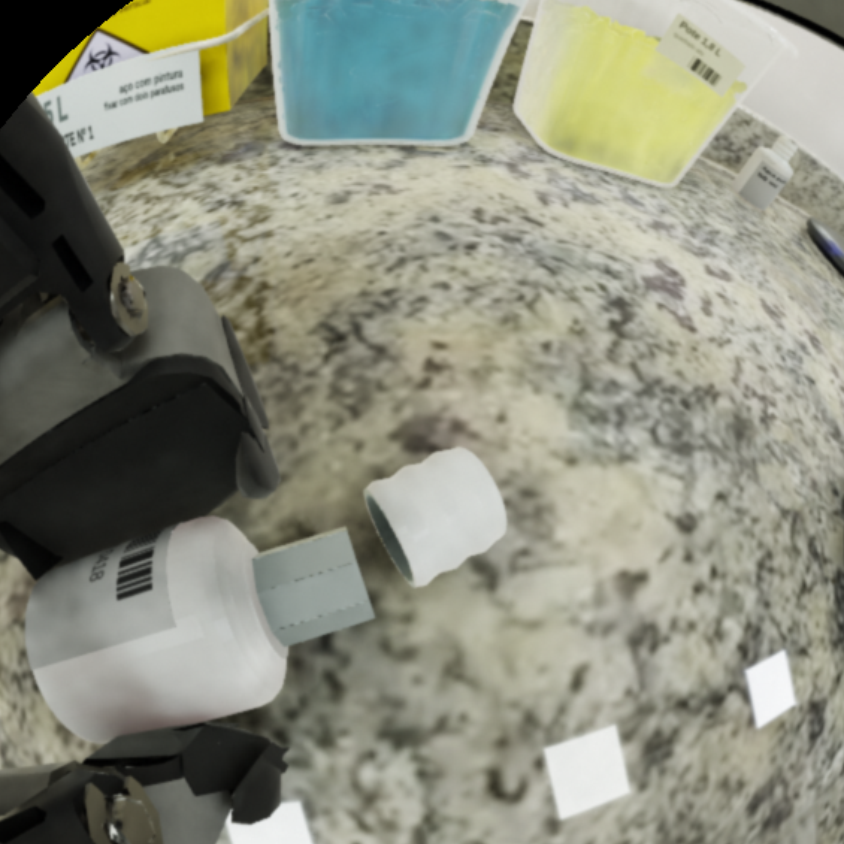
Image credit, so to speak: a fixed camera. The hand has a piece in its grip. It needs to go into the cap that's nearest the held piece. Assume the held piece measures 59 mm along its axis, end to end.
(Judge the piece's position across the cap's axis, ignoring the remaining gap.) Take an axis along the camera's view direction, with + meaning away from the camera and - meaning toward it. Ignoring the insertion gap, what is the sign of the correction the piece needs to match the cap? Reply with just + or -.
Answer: +

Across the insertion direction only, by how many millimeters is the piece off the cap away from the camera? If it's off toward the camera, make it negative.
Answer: -4.3 mm

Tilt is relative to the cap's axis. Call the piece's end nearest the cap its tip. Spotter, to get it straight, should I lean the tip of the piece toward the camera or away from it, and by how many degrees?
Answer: Away from the camera, 3°

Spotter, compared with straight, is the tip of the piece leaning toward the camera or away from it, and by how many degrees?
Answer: Toward the camera, 3°

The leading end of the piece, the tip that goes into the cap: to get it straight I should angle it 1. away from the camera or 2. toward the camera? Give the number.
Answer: 1

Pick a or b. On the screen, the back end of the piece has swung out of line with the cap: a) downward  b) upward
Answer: b

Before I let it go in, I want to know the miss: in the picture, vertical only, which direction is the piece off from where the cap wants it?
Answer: Down

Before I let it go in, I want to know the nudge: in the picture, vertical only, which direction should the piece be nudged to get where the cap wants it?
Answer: Up
